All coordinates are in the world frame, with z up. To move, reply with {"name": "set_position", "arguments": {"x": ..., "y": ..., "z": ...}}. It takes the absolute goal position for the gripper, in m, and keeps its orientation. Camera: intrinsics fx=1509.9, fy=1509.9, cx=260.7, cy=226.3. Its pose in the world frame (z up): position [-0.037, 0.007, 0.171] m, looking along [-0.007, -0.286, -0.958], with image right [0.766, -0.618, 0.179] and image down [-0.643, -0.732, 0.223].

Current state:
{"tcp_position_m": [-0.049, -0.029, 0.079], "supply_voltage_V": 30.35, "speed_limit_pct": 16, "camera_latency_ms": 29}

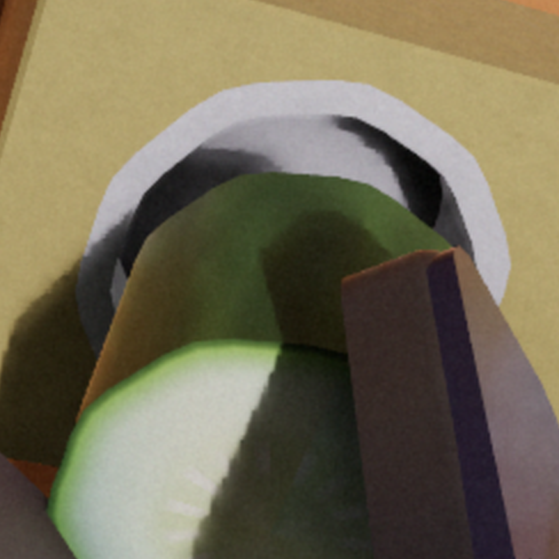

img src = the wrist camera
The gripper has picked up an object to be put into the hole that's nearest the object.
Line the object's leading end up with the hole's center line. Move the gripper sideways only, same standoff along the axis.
{"name": "set_position", "arguments": {"x": -0.049, "y": -0.032, "z": 0.078}}
